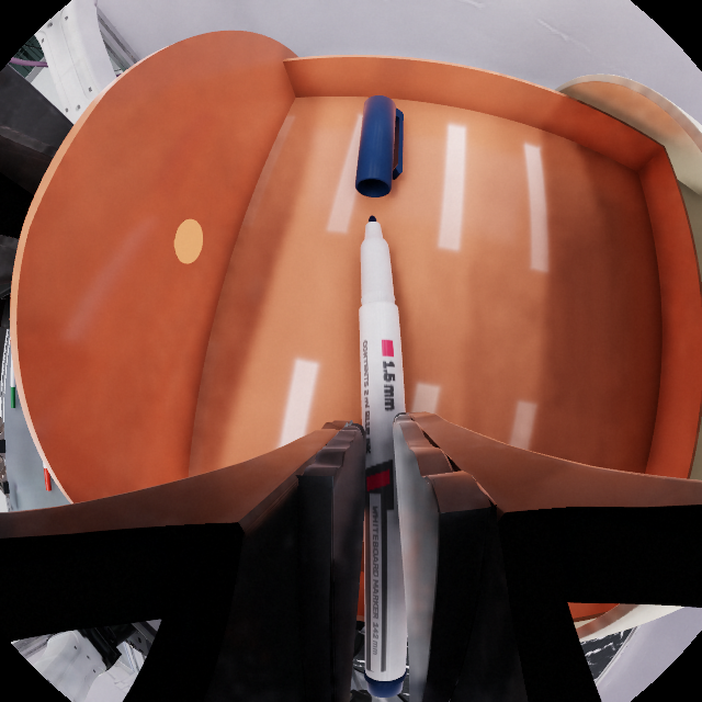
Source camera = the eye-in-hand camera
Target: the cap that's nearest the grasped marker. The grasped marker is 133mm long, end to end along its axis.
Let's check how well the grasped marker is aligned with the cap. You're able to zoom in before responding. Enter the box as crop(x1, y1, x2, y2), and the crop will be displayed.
crop(270, 120, 460, 310)
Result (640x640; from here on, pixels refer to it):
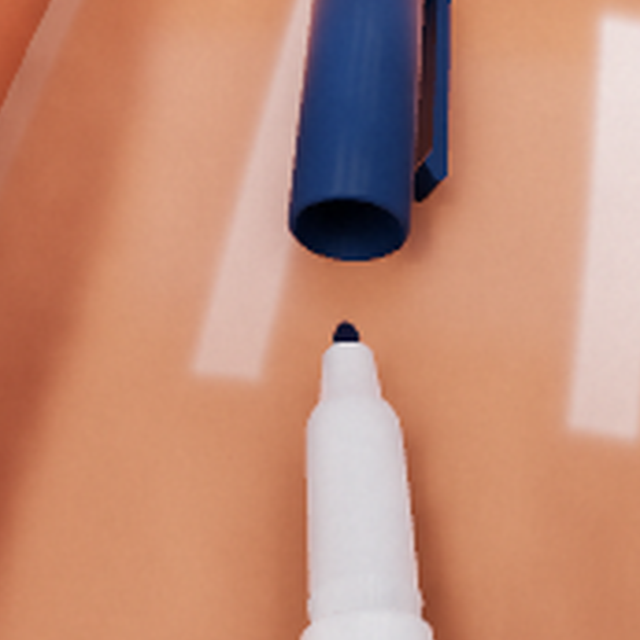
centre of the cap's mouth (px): [348, 230]
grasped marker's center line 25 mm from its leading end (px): [361, 552]
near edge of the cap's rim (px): [351, 199]
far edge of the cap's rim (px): [345, 260]
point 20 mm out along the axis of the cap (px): [330, 424]
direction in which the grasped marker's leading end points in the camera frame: [-0.01, -0.94, 0.34]
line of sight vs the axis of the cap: 54.3 degrees
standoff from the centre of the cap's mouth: 7.3 mm
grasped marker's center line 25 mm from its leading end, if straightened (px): [320, 581]
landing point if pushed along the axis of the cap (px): [351, 259]
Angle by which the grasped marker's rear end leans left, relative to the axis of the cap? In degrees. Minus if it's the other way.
-6.7
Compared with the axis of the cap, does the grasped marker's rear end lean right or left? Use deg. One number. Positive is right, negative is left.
+6.7
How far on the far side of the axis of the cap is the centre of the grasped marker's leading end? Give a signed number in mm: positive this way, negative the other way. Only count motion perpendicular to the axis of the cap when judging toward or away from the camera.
+4.7
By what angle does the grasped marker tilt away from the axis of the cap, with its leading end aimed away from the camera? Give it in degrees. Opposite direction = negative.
+14.4
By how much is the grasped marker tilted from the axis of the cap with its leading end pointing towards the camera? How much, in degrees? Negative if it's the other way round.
-14.4
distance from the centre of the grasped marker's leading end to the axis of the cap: 4.7 mm
